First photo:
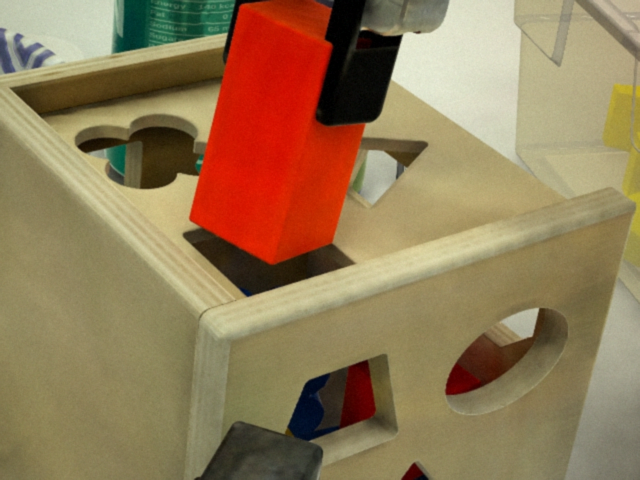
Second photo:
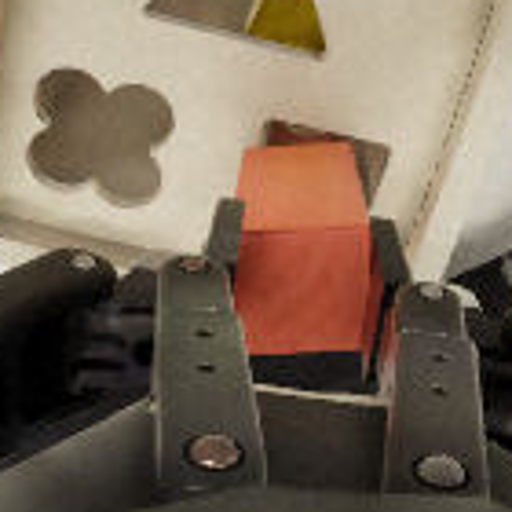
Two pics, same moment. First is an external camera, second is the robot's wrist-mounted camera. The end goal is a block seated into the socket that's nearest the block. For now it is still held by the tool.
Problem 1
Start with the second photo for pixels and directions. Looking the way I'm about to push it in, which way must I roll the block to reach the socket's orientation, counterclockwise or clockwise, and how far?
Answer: Clockwise, 17.8°.

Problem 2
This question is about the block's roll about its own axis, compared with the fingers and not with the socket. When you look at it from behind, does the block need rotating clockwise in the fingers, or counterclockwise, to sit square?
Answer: clockwise

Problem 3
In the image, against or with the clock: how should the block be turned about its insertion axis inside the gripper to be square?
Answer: with the clock

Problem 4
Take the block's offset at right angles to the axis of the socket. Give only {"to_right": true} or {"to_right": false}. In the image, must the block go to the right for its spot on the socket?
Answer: {"to_right": true}

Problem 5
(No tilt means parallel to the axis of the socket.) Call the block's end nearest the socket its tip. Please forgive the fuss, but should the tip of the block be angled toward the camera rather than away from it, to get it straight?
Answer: Yes
